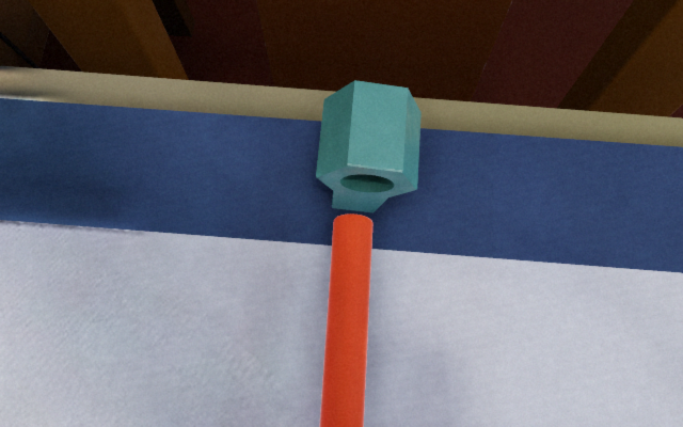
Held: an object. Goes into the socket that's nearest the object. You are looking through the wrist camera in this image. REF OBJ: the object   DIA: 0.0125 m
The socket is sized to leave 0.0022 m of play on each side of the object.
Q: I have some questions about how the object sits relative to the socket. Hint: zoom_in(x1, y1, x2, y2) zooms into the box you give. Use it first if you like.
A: zoom_in(240, 140, 470, 370)
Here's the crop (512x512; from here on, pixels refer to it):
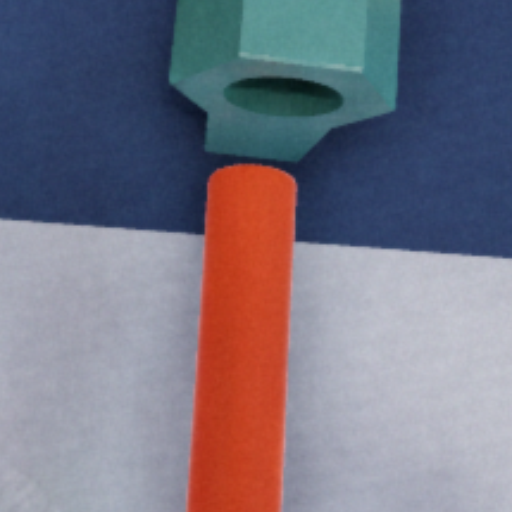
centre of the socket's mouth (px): (283, 97)
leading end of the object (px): (252, 177)
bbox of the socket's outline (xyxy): [222, 76, 343, 117]
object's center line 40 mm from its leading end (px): (236, 466)
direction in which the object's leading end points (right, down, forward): [0.06, -0.94, 0.34]
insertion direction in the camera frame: [0.09, -0.96, 0.26]
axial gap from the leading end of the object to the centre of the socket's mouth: 10.6 mm
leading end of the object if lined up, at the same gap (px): (277, 170)
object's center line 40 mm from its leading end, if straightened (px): (228, 466)
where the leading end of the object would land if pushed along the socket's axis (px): (258, 107)

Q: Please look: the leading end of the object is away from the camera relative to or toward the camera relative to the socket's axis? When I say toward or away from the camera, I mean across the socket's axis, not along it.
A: away

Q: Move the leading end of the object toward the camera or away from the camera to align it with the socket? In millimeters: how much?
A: toward, 5.3 mm

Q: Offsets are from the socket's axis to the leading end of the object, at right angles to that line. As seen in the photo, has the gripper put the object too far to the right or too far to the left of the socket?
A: It has put it too far to the left.

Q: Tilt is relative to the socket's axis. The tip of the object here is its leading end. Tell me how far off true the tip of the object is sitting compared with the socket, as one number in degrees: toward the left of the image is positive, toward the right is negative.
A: 2°

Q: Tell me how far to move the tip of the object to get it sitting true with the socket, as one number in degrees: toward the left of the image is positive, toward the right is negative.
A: -2°
